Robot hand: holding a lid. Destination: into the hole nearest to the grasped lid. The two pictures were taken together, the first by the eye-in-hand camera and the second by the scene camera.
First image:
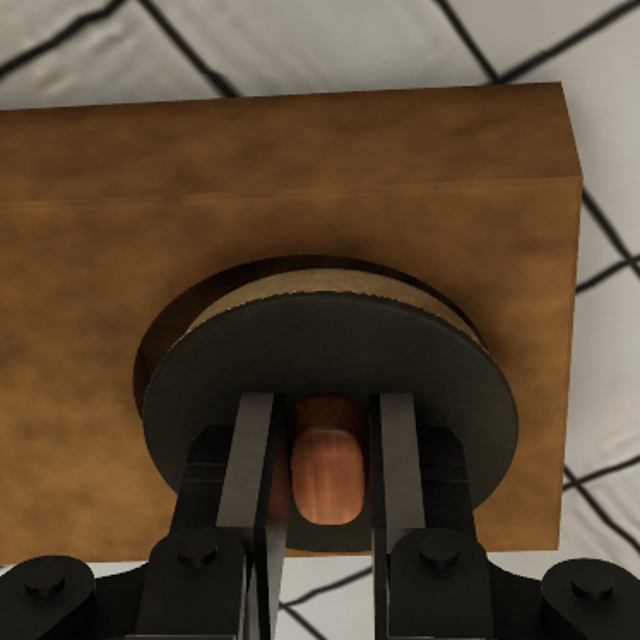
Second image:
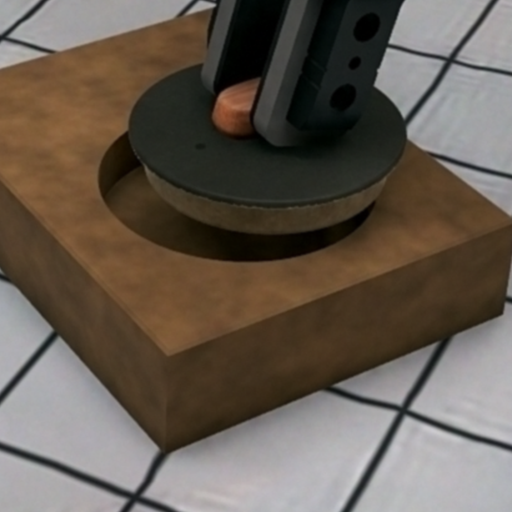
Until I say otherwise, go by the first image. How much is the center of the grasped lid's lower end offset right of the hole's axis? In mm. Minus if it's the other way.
+3.0
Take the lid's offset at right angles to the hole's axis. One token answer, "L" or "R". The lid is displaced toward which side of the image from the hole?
R
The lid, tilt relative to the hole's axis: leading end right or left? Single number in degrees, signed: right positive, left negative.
+1
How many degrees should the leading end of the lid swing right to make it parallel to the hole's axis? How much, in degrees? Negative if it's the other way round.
-1
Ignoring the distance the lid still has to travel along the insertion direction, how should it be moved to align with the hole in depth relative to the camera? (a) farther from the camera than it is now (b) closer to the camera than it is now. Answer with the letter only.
a
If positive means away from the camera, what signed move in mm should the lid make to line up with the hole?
+5.1 mm
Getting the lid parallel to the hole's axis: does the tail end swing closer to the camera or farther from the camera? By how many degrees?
0°
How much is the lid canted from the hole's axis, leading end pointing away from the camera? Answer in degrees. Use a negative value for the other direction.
0
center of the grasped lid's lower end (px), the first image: [330, 385]
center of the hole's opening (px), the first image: [313, 393]
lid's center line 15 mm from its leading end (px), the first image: [328, 455]
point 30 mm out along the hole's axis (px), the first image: [310, 536]
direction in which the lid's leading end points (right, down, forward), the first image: [0.05, -0.62, 0.78]
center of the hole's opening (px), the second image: [237, 178]
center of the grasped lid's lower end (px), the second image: [265, 167]
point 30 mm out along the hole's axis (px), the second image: [243, 60]
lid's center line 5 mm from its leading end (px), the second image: [265, 148]
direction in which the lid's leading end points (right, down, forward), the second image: [0.00, 0.84, 0.54]
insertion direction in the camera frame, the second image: [-0.01, 0.83, 0.55]
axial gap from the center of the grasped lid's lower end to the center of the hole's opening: 3.1 mm
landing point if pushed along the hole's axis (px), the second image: [264, 179]
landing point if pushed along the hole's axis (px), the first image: [330, 371]
